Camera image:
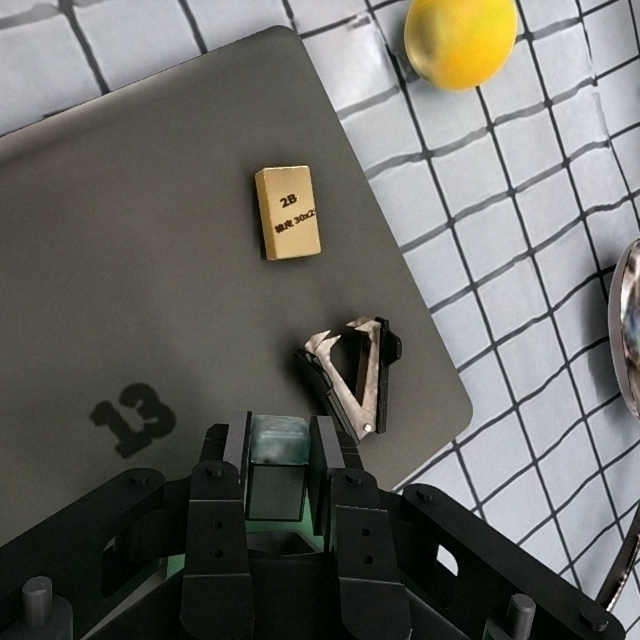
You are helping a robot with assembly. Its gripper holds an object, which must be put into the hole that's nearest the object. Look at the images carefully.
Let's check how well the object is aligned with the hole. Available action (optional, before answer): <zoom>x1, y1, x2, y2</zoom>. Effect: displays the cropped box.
<zoom>180, 400, 380, 600</zoom>
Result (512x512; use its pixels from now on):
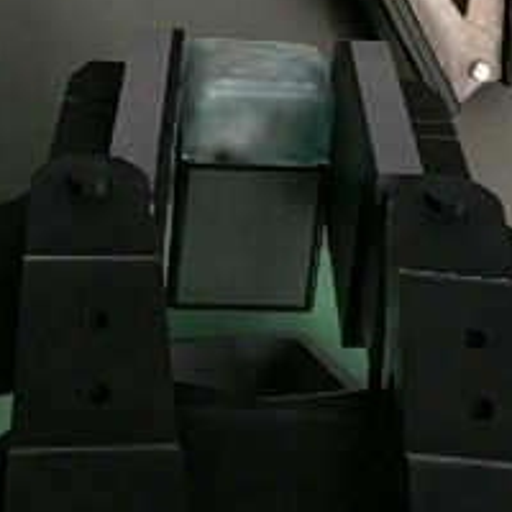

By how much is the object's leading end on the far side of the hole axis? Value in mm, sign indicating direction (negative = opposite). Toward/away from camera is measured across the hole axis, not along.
6.3

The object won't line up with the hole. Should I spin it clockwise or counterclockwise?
Spin it 15° counterclockwise.

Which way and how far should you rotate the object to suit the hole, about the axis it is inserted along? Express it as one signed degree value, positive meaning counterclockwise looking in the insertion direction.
+15°

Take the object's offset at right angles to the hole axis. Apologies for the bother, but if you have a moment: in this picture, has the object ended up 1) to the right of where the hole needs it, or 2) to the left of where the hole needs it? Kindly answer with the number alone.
2

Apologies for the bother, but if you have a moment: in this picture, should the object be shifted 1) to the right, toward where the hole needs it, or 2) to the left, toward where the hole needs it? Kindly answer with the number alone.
1

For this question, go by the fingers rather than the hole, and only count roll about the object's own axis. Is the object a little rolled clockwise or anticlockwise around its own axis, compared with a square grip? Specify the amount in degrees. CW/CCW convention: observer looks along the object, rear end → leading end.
anticlockwise, 3°

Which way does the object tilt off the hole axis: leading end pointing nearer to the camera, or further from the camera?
further

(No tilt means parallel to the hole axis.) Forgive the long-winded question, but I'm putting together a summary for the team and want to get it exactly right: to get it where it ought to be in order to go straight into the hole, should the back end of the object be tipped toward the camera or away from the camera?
Away
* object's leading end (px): x=235, y=279
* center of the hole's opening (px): x=243, y=367
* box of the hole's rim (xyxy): [142, 335, 349, 404]
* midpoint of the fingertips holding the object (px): x=255, y=124
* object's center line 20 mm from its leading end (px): x=250, y=145
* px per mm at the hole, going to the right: 7.6
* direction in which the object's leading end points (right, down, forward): [-0.12, 0.97, 0.23]
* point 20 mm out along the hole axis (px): x=257, y=216
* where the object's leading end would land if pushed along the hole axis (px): x=229, y=348
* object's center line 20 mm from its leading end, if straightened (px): x=249, y=132
